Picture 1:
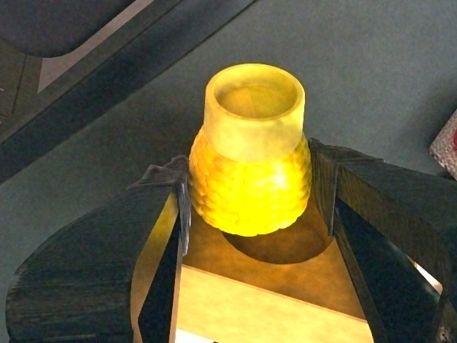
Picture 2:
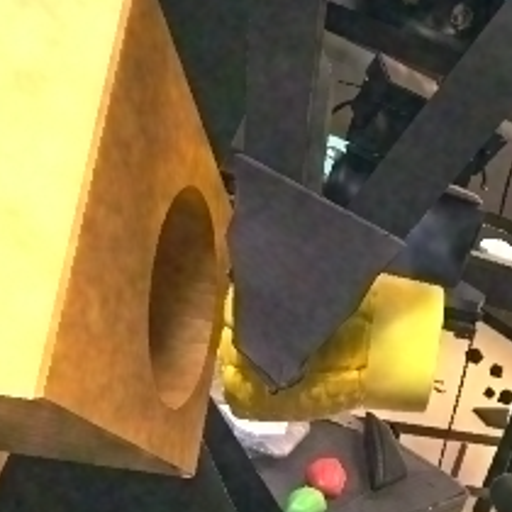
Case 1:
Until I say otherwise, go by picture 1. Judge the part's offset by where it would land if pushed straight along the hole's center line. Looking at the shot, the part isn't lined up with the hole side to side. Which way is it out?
Left

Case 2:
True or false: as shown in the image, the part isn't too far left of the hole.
False

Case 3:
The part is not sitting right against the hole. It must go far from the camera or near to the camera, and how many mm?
Near to the camera, by 1 mm.

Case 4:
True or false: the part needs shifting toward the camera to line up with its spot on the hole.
True

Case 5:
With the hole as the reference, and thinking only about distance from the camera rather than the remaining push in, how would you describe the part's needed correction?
Closer to the camera
